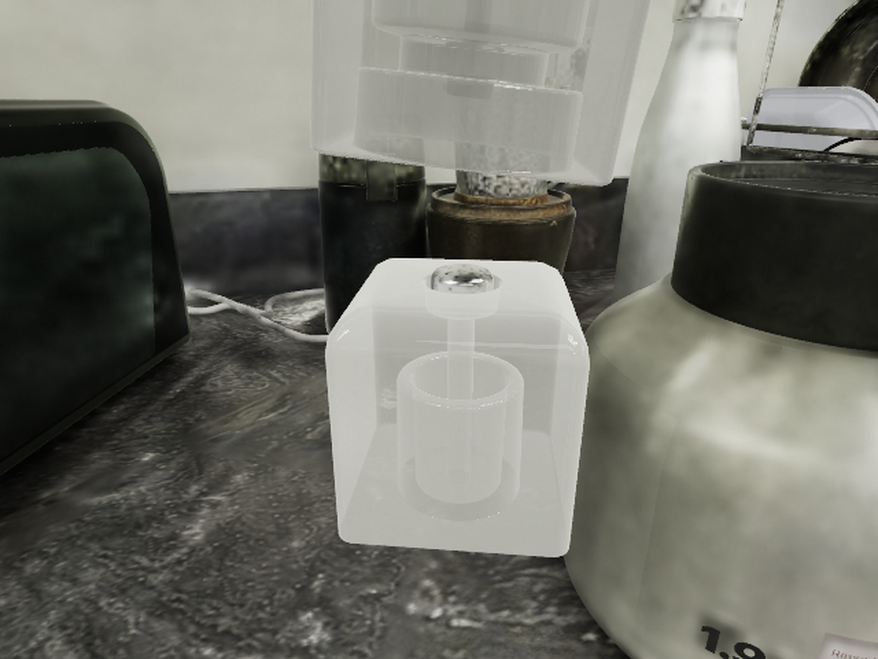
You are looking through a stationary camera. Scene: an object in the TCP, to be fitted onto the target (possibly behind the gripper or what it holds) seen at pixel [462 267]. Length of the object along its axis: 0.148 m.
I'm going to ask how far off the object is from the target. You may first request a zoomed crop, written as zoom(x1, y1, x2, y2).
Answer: zoom(140, 0, 590, 450)
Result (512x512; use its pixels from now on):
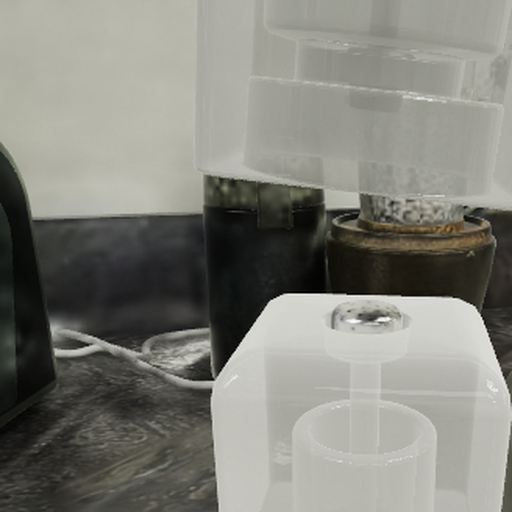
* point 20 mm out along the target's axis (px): (369, 187)
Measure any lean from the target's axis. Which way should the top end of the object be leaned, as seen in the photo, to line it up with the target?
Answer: Left
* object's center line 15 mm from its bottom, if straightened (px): (368, 74)
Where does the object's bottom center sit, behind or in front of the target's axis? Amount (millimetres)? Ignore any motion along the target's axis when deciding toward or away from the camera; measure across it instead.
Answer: 0.7 mm in front
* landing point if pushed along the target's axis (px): (364, 304)
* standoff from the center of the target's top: 22.2 mm
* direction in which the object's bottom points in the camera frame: [-0.11, 0.91, 0.40]
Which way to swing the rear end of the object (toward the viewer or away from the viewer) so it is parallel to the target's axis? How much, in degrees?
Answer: 1.2° away
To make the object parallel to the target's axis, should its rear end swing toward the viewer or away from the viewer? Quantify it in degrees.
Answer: 1.2° away
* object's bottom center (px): (366, 174)
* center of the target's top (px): (367, 303)
